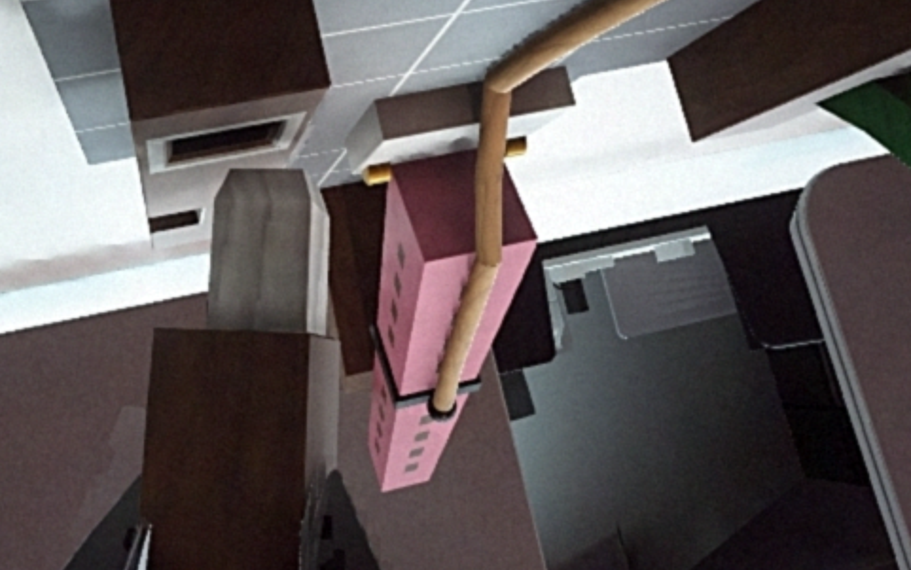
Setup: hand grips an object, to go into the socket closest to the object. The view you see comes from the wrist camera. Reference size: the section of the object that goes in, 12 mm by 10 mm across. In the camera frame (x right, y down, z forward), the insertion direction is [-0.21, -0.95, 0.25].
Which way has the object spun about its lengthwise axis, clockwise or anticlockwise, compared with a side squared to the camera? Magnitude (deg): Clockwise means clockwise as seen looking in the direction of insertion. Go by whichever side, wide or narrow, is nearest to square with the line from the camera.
anticlockwise, 11.9 degrees
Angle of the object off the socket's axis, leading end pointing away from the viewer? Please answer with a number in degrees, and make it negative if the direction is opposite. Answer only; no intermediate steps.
1.5
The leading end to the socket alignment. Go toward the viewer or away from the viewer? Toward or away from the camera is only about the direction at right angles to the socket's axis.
toward
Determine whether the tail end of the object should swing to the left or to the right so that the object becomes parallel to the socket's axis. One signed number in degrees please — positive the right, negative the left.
14.1
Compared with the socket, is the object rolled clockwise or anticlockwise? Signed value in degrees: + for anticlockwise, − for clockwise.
16.8
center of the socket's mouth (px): [223, 144]
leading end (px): [275, 177]
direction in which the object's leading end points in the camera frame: [0.04, -0.96, 0.28]
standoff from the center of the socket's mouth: 4.0 mm
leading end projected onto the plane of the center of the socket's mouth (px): [268, 140]
